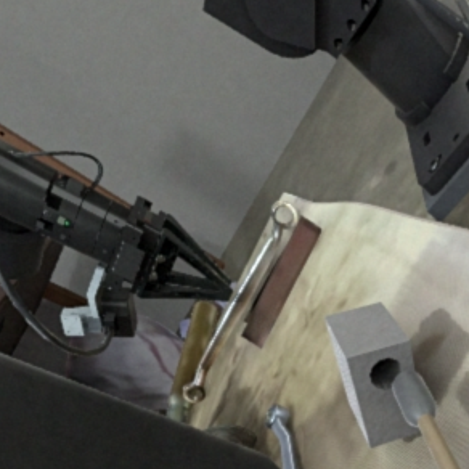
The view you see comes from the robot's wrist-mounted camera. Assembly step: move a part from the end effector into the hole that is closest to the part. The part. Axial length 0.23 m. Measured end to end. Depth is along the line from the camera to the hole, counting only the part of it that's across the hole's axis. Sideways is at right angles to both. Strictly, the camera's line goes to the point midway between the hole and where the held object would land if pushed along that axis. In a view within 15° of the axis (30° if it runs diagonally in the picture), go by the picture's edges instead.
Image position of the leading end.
x=407, y=384
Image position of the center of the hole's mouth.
x=386, y=374
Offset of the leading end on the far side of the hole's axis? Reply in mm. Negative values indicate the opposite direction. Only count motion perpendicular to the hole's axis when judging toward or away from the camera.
3
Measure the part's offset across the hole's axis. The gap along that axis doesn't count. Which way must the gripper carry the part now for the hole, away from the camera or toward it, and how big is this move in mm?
Toward the camera, 3 mm.
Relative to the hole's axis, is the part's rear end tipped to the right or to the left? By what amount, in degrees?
left, 4 degrees
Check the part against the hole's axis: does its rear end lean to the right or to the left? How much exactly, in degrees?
left, 4 degrees
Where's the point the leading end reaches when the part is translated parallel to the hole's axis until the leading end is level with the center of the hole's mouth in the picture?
x=400, y=373
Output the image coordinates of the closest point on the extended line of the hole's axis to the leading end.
x=393, y=385
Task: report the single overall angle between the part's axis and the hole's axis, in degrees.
4 degrees
